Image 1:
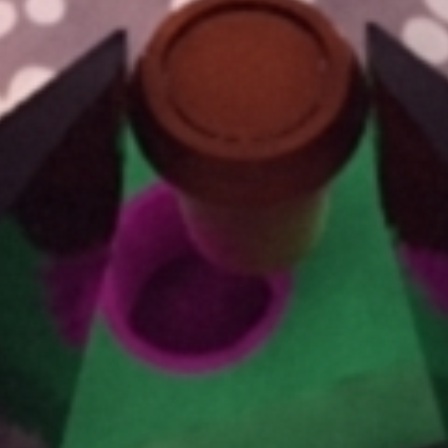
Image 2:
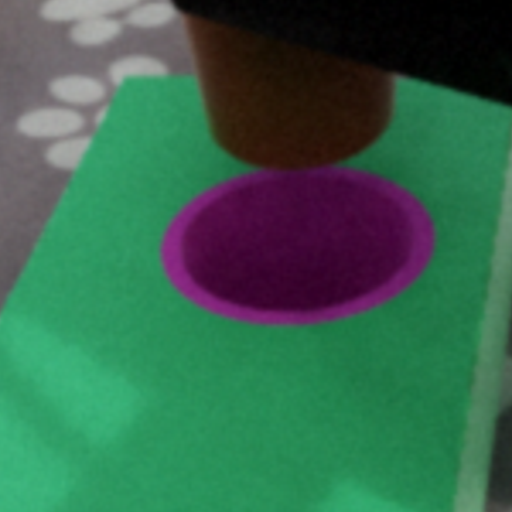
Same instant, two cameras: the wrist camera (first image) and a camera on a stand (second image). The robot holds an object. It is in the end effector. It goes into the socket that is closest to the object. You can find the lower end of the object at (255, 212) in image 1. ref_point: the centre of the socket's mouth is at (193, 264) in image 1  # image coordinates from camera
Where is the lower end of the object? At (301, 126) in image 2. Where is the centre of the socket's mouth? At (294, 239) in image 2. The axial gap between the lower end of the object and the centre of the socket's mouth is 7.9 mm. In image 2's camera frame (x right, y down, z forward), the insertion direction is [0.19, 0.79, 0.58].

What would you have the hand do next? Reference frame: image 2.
Move the object 2 mm left and 10 mm closer to the camera. Then slide it straight in.
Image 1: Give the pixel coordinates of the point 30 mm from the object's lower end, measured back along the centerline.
(245, 76)
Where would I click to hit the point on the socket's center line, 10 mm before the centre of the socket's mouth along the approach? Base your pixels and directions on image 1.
(186, 228)
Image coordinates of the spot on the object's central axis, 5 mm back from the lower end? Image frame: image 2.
(297, 87)
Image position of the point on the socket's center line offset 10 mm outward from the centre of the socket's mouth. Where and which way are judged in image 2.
(288, 162)
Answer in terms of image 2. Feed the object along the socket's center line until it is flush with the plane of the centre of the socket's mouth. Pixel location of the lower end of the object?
(305, 186)
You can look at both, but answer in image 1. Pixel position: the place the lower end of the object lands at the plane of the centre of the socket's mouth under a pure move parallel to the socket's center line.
(258, 241)
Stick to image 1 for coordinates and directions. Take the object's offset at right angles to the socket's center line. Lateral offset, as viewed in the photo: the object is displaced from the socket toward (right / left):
Right
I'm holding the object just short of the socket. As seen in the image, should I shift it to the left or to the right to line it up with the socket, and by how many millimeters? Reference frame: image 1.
To the left, 10 mm
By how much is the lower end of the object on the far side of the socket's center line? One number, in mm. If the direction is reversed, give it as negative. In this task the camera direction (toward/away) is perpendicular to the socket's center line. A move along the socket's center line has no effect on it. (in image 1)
2
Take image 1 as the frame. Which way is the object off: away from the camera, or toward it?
away
